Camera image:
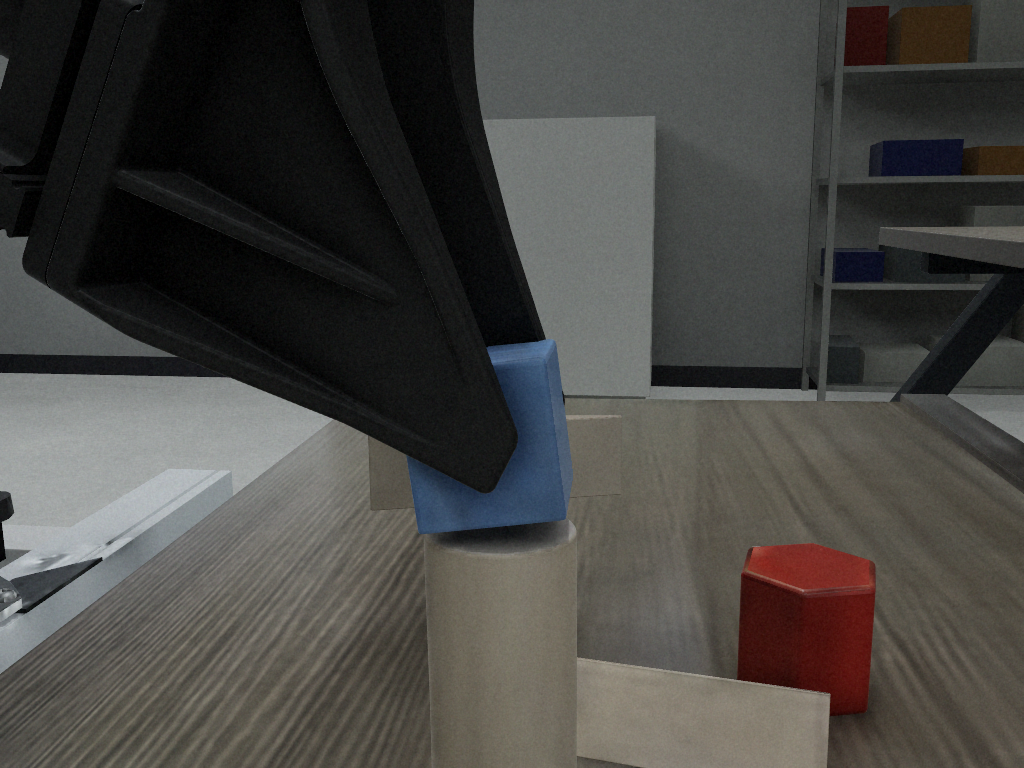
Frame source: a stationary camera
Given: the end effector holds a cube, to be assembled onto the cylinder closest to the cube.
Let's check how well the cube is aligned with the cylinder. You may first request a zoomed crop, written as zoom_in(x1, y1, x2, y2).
zoom_in(370, 320, 670, 620)
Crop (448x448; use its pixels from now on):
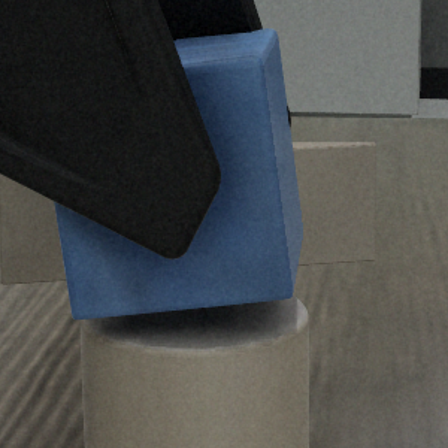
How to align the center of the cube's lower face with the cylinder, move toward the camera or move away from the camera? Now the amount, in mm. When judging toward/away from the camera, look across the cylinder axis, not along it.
1 mm toward
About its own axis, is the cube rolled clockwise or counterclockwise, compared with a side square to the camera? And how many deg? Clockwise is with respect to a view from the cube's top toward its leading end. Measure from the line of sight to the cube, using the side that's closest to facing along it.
9° clockwise
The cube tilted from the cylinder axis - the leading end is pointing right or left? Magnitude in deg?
7° right
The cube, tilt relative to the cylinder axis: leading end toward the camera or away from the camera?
Toward
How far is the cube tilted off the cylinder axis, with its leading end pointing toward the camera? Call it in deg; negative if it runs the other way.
2
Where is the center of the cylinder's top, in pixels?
[194, 307]
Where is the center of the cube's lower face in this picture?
[195, 275]
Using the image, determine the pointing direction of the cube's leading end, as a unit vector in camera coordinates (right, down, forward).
[0.13, 0.98, 0.15]
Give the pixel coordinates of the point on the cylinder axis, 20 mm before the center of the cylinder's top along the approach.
[193, 157]
